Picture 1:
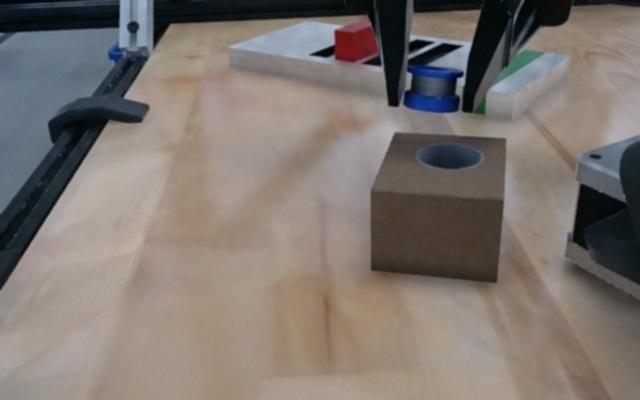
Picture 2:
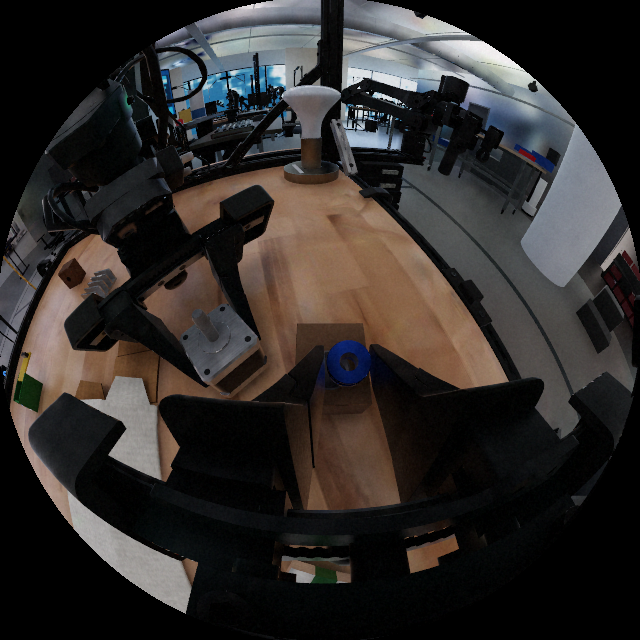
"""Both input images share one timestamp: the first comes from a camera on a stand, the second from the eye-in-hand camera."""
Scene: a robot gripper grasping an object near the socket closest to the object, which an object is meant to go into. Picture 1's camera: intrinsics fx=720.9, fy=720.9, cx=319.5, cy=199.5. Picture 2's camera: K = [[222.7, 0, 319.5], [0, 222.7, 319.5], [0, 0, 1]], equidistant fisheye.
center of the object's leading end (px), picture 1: (430, 107)
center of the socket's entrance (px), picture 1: (449, 156)
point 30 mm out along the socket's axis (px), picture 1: (453, 75)
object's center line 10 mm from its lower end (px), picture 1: (434, 79)
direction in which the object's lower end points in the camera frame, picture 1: [-0.08, 0.95, 0.29]
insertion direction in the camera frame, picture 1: [0.03, 0.89, 0.45]
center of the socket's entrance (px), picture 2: (329, 369)
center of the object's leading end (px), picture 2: (347, 367)
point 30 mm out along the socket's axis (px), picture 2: (332, 346)
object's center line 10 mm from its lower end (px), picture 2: (348, 363)
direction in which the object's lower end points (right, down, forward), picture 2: [0.05, 0.39, 0.92]
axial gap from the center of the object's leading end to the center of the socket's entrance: 16 mm
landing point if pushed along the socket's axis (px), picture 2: (343, 377)
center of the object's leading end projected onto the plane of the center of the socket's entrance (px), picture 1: (429, 149)
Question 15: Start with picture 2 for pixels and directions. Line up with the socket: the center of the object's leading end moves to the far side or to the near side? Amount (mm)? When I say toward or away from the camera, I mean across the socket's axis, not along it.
far side, 3 mm
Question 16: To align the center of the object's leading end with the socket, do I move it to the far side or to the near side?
far side
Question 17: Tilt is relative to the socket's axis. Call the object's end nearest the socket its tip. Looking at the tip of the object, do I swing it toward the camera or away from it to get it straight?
Toward
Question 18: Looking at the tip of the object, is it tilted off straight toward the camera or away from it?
Away
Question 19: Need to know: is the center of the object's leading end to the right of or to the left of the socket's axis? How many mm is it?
right, 9 mm
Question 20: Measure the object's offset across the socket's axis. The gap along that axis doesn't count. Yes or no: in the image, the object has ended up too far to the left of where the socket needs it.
No
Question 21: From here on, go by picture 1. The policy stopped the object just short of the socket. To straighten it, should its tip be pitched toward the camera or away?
Its tip should be pitched away from the camera.
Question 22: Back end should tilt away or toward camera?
toward
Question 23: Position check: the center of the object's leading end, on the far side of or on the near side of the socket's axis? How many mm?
far side, 6 mm
